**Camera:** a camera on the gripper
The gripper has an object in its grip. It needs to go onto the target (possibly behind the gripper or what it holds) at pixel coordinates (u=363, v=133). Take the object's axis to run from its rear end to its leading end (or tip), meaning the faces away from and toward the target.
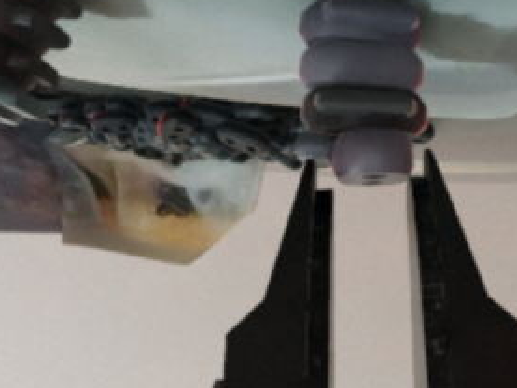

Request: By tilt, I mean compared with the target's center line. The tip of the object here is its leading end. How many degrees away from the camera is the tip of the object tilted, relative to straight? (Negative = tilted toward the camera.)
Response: 2°
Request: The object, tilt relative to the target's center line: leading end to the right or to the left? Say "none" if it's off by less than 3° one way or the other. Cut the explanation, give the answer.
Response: left
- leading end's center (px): (372, 139)
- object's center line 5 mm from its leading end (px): (372, 167)
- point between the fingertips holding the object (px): (370, 148)
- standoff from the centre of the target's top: 1 mm
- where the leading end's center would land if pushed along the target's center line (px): (372, 134)
